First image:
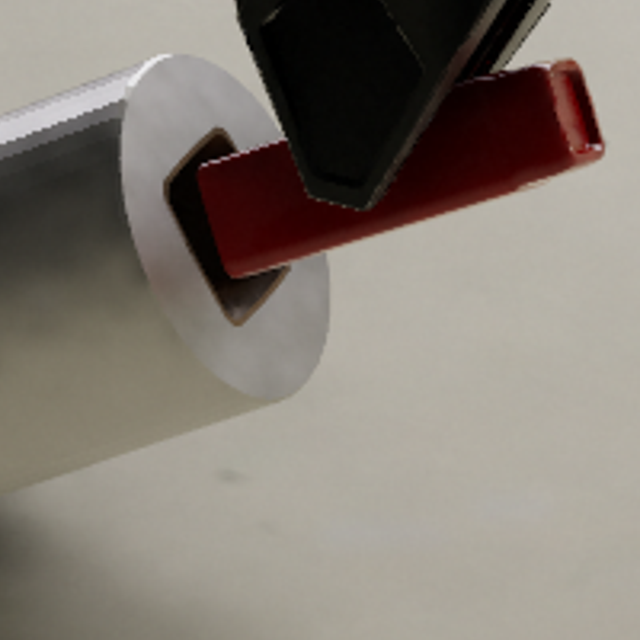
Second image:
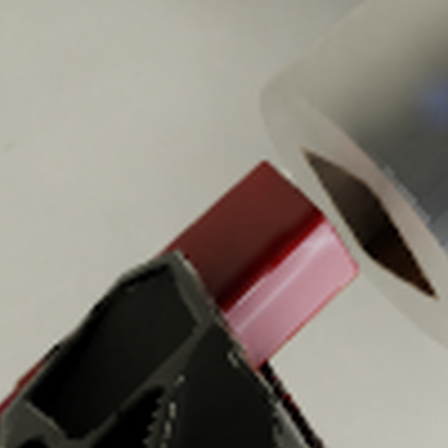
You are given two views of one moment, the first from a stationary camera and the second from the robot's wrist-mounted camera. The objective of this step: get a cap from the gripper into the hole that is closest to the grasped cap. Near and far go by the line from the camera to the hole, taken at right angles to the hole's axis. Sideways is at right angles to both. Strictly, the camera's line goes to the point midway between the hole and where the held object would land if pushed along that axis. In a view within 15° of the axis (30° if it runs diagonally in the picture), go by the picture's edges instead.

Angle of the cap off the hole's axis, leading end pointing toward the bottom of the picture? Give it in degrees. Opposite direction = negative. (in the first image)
-2
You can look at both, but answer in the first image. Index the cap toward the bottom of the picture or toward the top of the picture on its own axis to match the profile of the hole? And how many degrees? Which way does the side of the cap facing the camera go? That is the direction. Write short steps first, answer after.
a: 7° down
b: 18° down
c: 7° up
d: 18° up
Across its leading end, its midline runs from (216, 159) to (251, 275)
Matched to the hole, that would run from (210, 164) to (258, 270)
So it's rolled about 18° toward the top of the picture
=> b
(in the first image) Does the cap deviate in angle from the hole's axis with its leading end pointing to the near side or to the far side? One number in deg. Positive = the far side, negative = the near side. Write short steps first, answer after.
Leading end at (234, 217)
30 mm back along its center line: (526, 126)
If it were straight, that would be at (510, 119)
The difference has a component of 13.8 px to the far side
At about 5.27 px/mm, that's 13.8 / 5.27 = 2.6 mm
Its tail end leans asin(2.6 / 30) = 5° that way, so its leading end points to the near side
=> -5
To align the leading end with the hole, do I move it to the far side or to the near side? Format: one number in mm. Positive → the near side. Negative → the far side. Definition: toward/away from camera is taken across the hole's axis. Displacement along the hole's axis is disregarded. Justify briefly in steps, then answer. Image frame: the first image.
The first image: leading end at (234, 217), hole at (227, 226)
The second image: leading end at (312, 214), hole at (368, 223)
Let g be the gap along the axis, d the offset away from the first image's camera, and s the offset downward in the first image
s ≈ -0.5 mm
In the first image it looks 0.8 mm out along the axis: 0.86 g + 0.51 d = 0.8
In the second image it looks -4.0 mm across the axis (down is positive): 0.69 d - 0.73 s = -4.0
Solving: g = 4.7 mm, d = -6.3 mm
=> -6.3
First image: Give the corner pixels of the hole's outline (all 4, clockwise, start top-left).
(221, 124), (292, 261), (233, 328), (161, 189)
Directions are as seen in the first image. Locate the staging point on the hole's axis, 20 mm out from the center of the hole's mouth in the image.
(407, 162)
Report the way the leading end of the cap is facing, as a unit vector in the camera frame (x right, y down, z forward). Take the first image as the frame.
[-0.88, 0.26, 0.40]
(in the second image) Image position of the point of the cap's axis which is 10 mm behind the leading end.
(230, 290)
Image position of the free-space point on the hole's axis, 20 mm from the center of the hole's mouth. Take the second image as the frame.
(206, 366)
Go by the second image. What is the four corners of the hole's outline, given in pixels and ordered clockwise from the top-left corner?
(298, 146), (371, 185), (441, 303), (366, 257)
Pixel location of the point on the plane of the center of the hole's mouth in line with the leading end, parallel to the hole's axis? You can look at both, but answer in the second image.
(350, 181)
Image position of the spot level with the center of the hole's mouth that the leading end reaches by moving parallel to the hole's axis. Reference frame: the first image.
(191, 232)
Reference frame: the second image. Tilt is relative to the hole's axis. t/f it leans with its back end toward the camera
false
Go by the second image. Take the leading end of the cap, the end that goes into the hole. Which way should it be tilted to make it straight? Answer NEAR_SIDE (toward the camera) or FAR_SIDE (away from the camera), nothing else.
FAR_SIDE
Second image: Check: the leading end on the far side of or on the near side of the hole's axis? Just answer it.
near side
